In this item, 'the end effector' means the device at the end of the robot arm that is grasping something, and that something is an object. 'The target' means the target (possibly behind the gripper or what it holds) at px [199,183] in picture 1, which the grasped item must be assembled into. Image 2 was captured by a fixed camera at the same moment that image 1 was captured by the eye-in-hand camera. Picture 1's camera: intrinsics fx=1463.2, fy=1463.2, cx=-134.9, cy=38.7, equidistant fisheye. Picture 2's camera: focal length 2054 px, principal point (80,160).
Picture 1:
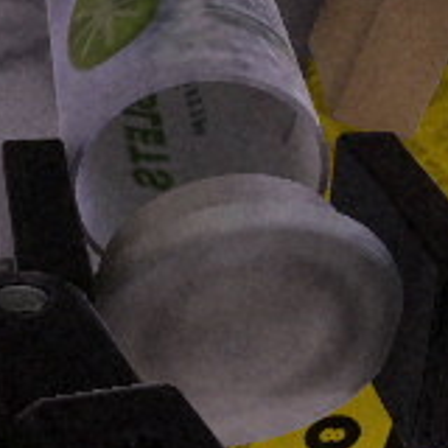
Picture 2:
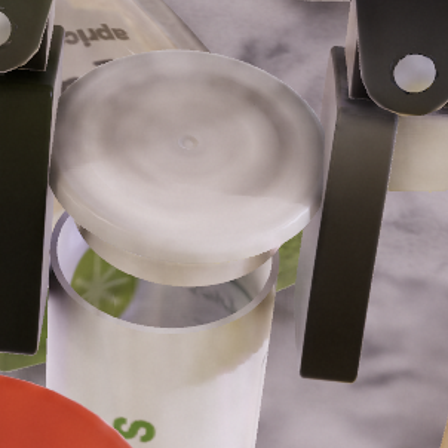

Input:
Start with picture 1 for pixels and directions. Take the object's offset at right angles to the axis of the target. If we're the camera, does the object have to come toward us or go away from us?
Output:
toward us

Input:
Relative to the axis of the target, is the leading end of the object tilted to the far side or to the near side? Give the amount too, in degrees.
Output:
Near side, 3.9°

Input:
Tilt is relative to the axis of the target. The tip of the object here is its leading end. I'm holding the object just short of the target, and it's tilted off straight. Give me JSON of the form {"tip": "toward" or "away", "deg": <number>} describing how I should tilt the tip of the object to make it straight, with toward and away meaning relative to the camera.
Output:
{"tip": "away", "deg": 3.9}
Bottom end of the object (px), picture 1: (223,269)
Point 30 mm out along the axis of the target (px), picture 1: (239,378)
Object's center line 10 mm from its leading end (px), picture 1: (239,339)
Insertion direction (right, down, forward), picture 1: [0.05, -0.54, 0.84]
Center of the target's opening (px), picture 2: (164,251)
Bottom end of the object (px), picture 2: (180,204)
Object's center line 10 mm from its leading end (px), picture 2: (187,147)
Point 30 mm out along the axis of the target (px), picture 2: (177,68)
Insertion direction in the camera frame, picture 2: [-0.03, 0.76, 0.65]
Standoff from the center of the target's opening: 11.0 mm
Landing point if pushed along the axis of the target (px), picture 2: (175,268)
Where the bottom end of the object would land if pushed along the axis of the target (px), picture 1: (209,204)
